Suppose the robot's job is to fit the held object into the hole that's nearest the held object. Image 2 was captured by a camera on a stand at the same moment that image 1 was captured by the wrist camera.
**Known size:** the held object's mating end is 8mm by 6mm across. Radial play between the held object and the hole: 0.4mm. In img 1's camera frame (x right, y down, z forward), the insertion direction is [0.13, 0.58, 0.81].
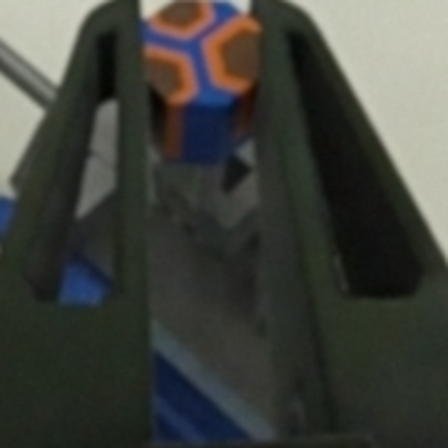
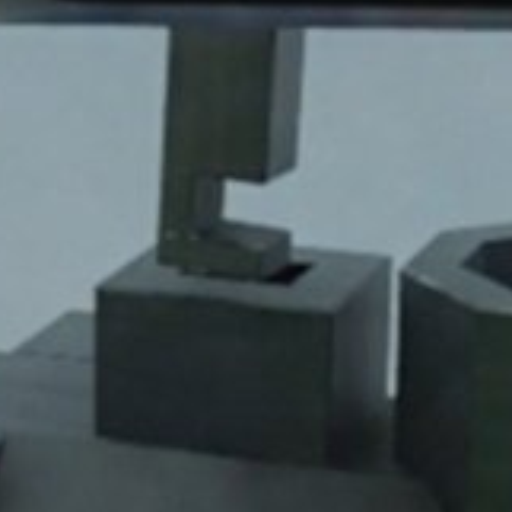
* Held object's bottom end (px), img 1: [189, 197]
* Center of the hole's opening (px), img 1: [222, 166]
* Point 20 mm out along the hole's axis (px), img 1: [224, 101]
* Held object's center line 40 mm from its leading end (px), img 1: [199, 57]
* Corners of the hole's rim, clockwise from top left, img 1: [189, 163], [216, 138], [255, 169], [227, 195]
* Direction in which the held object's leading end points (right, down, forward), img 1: [0.09, 0.56, 0.82]
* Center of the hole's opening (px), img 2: [247, 269]
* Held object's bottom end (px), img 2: [223, 264]
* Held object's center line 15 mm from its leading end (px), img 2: [236, 54]
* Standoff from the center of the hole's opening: 2.7 mm
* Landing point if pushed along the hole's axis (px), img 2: [222, 302]
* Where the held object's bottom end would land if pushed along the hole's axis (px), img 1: [190, 205]
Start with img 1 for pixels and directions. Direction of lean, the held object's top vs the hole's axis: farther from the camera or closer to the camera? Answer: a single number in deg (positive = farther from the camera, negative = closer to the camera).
-1
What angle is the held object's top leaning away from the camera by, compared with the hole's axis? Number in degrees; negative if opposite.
-1
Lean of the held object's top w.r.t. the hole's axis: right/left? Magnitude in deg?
Right, 3 degrees
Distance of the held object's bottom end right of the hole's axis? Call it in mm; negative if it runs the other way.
-5.3
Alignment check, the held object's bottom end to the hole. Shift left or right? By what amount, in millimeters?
Right, 5.3 mm
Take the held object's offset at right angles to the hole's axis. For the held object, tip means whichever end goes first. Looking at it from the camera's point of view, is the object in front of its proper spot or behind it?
front
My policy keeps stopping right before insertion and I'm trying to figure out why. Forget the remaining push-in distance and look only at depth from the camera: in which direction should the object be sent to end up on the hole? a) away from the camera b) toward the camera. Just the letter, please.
a
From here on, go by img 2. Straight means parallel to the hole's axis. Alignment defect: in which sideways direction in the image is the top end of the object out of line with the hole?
Right
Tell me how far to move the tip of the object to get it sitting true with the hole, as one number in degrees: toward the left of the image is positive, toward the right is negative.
-3°
